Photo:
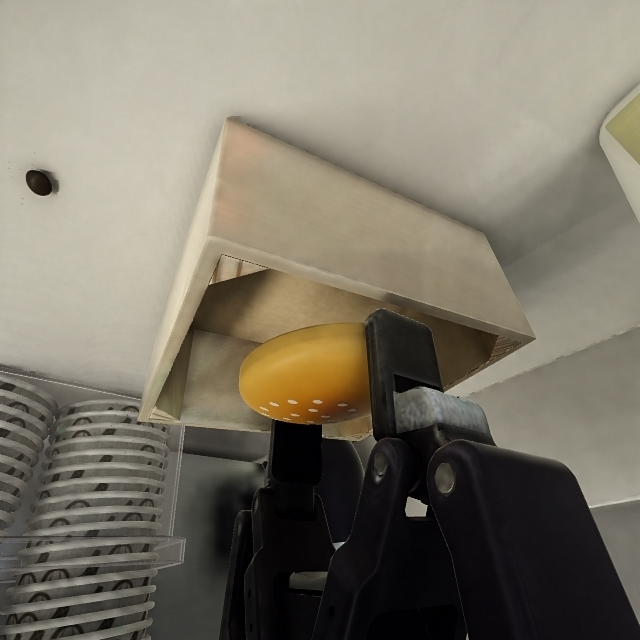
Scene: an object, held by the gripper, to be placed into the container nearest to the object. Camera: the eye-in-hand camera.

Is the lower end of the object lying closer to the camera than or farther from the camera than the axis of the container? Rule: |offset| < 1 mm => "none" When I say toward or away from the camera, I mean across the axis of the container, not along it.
Closer

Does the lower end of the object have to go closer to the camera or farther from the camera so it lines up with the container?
Farther

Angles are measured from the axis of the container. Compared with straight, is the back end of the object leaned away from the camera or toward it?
Away from the camera

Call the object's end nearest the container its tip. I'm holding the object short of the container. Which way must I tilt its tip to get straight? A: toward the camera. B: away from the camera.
B

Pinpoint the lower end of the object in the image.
(331, 365)

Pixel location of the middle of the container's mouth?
(317, 384)

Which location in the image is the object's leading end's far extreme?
(332, 395)

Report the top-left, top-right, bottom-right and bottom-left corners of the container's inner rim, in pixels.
(221, 252), (521, 341), (357, 438), (147, 420)

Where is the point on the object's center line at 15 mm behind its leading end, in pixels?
(336, 403)

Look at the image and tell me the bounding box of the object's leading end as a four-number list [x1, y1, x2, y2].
[241, 319, 420, 396]

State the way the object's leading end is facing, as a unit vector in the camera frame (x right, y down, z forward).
[-0.10, -0.85, 0.51]

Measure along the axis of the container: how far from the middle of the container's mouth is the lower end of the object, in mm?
6 mm

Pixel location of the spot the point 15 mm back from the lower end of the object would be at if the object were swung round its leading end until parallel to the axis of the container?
(335, 402)

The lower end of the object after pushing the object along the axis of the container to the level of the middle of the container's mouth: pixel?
(329, 351)
